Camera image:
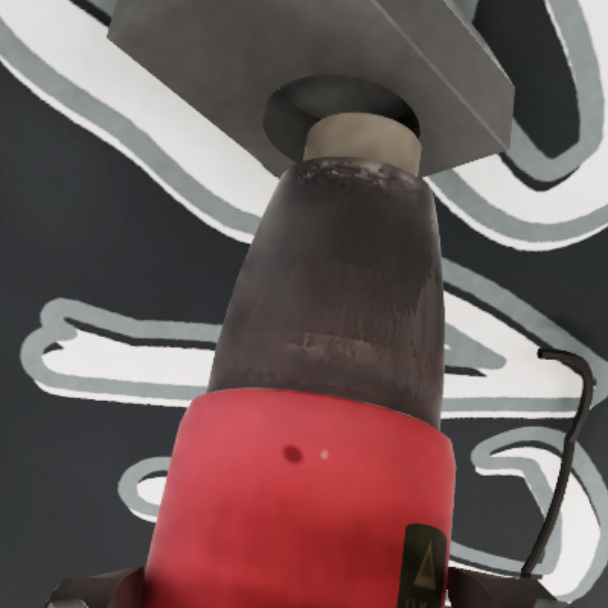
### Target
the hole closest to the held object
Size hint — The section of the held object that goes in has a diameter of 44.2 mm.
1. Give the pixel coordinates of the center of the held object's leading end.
(364, 142)
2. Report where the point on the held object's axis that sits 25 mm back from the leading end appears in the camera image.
(351, 223)
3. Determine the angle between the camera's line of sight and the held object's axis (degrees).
61°
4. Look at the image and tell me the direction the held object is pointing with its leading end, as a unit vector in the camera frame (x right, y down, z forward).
[0.17, -0.96, 0.24]
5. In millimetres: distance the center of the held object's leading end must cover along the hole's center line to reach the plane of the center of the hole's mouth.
10.1 mm
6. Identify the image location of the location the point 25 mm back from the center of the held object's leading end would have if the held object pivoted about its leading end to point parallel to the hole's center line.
(352, 218)
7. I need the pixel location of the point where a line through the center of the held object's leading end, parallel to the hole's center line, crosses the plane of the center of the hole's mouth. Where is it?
(368, 112)
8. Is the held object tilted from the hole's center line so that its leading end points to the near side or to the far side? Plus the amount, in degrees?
Near side, 7°
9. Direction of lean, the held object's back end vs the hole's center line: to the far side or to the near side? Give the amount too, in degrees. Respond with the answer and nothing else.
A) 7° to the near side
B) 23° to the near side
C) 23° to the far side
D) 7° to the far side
D
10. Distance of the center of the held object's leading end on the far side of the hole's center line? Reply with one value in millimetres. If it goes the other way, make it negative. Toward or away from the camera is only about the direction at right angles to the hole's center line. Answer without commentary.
-9.1
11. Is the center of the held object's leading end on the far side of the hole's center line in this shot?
No
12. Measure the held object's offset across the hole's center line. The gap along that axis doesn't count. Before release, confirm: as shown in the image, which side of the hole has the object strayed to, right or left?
Right
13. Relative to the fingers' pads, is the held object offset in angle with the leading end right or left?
Right
